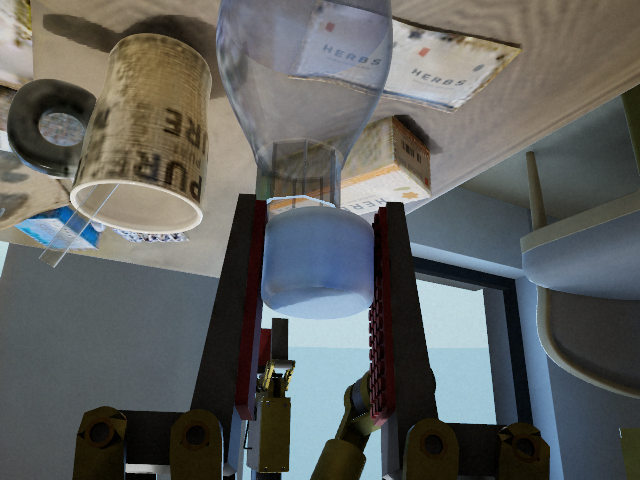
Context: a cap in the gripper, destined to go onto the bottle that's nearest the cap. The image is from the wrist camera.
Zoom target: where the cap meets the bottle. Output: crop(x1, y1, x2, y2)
crop(210, 120, 420, 330)
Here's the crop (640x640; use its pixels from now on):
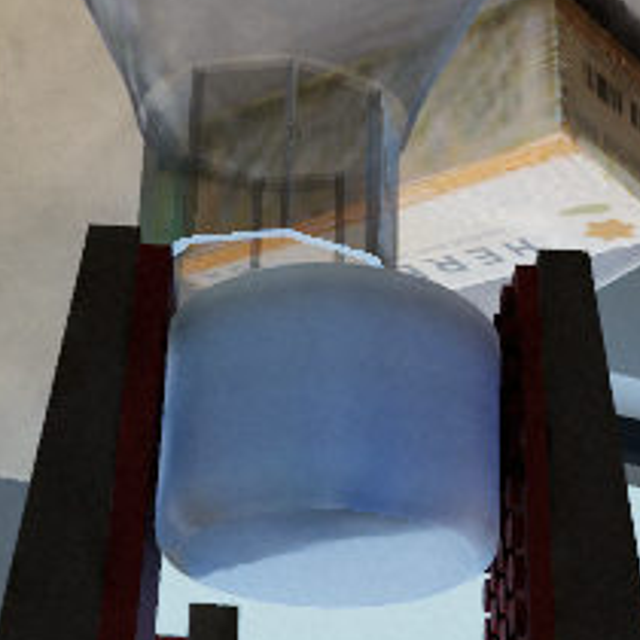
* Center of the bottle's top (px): x=267, y=286
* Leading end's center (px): x=333, y=340
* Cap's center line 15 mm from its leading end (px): x=328, y=484
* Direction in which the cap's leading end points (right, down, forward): [0.03, -0.89, 0.45]
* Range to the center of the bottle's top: 15.5 cm
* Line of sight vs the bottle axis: 66 degrees
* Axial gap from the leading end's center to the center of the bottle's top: 7.4 mm
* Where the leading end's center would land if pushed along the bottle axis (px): x=335, y=270
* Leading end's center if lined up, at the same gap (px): x=264, y=354
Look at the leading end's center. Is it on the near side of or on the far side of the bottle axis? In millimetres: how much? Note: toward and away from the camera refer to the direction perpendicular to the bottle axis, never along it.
Near side, 4.4 mm
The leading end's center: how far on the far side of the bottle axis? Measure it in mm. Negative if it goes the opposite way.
-4.4
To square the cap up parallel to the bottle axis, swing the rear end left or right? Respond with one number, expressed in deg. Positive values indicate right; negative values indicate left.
0
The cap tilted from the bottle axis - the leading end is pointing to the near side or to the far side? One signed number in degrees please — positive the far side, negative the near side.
5
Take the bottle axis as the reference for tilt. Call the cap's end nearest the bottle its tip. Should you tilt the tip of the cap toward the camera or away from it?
toward
